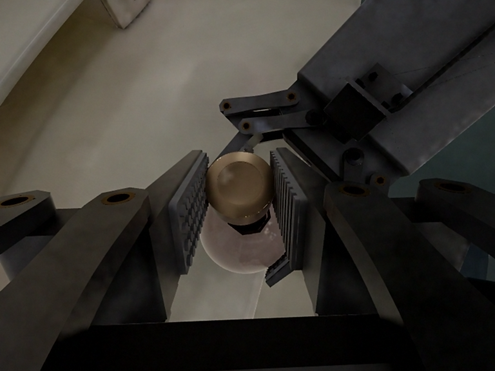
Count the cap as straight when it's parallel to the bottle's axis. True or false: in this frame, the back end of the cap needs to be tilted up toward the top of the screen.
False
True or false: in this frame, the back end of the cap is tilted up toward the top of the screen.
True
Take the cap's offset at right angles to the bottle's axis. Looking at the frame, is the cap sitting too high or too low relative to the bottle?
Too high
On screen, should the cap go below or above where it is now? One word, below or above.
below
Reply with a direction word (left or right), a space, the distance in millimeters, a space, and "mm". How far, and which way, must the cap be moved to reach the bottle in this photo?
right 3.5 mm
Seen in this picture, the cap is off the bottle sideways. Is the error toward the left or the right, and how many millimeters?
Toward the left, 3.5 mm
